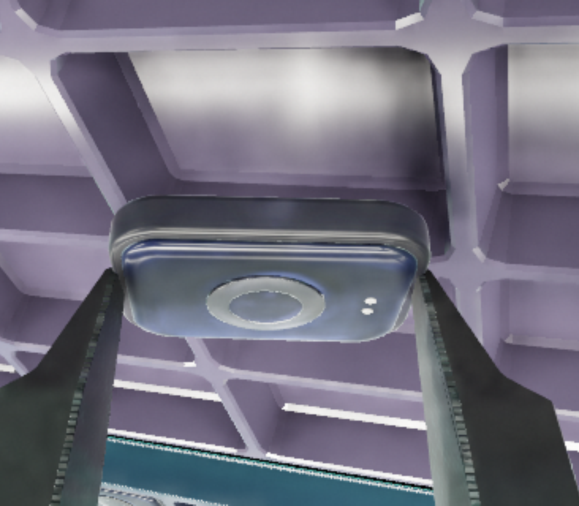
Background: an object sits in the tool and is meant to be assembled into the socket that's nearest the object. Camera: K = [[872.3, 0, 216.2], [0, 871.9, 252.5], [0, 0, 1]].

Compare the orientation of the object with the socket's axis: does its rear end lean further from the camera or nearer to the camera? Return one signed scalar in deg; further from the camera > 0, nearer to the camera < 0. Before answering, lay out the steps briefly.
If it were straight, the object would be seen about 58° from end-on
It's seen about 60° from end-on
Its rear end leans 60 - 58 = 2° further from the camera, so its leading end points nearer to the camera
=> +2

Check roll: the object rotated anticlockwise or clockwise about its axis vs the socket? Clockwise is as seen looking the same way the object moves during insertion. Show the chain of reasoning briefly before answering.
Across its leading end, its midline runs from (120, 248) to (413, 256)
Matched to the socket, that would run from (129, 267) to (415, 236)
So it's rolled about 16° clockwise
=> clockwise

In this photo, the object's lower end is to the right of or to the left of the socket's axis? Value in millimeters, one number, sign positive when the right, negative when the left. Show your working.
Leading end at (266, 252), socket at (259, 165)
Gap along the axis ≈ 18.2 mm
Pushed straight in, it lands at (289, 173)
Its miss has a component of 30.4 px to the right
Scale that way ≈ 5.38 px/mm
Offset = 30.4 / 5.38 = 5.7 mm
=> +5.7

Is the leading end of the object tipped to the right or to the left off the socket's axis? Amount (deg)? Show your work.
Leading end at (266, 252)
10 mm back along its center line: (265, 304)
If it were straight, that would be at (252, 300)
The difference has a component of 13.9 px to the right
At about 5.93 px/mm, that's 13.9 / 5.93 = 2.3 mm
Its rear end leans asin(2.3 / 10) = 13° that way, so its leading end points to the left
=> left, 13°
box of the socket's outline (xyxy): [40, 47, 454, 265]
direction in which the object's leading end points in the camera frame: [0.04, -0.87, 0.49]
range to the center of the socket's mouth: 16.4 cm
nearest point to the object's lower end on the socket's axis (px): (234, 244)
